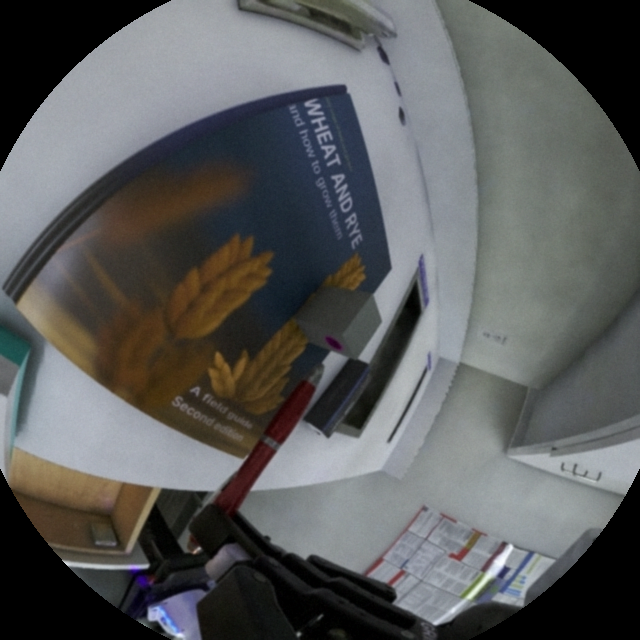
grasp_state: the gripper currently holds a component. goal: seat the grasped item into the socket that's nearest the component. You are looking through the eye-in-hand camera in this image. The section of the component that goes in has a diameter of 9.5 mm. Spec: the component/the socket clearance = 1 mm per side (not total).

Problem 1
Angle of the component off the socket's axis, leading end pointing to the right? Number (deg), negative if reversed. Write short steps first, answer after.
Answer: Leading end at [322, 364]
50 mm back along its center line: [275, 435]
If it were straight, that would be at [270, 431]
The difference has a component of 6.2 px to the right
At about 1.83 px/mm, that's 6.2 / 1.83 = 3.4 mm
Its back end leans asin(3.4 / 50) = 4° that way, so its leading end points to the left
Answer: -4

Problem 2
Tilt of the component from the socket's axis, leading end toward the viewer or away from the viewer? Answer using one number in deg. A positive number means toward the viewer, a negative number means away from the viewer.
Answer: -9

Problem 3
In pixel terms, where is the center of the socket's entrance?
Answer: [333, 343]

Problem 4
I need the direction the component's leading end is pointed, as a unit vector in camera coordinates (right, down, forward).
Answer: [0.50, -0.68, 0.54]

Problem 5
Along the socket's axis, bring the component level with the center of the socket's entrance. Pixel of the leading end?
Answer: [336, 345]

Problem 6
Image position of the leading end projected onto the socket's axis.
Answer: [319, 362]

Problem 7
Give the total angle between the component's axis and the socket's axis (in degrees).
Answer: 10°
